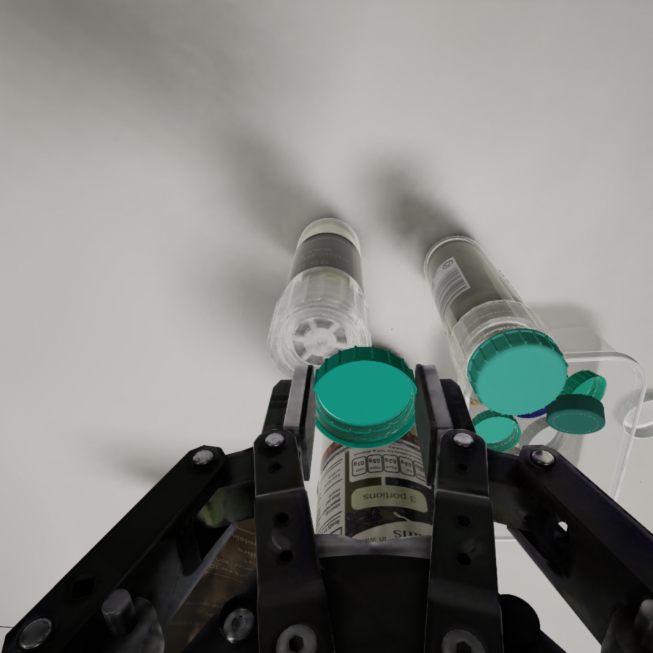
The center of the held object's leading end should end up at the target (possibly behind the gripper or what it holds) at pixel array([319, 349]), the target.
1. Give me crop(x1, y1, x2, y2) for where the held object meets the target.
crop(210, 210, 490, 490)
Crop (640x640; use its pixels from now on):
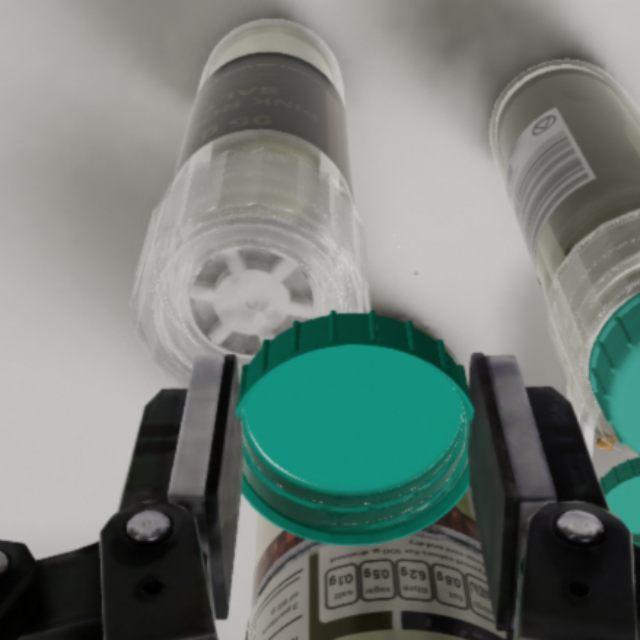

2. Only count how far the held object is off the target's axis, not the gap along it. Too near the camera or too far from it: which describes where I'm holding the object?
Too near the camera.

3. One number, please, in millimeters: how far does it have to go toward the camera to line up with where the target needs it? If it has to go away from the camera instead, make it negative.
-3 mm
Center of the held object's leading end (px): (351, 404)
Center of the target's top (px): (249, 318)
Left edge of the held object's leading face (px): (232, 401)
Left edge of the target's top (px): (152, 316)
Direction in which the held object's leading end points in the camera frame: [0.05, -0.51, 0.86]
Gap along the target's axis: 31 mm
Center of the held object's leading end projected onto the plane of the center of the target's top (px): (346, 307)
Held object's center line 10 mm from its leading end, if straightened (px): (353, 443)
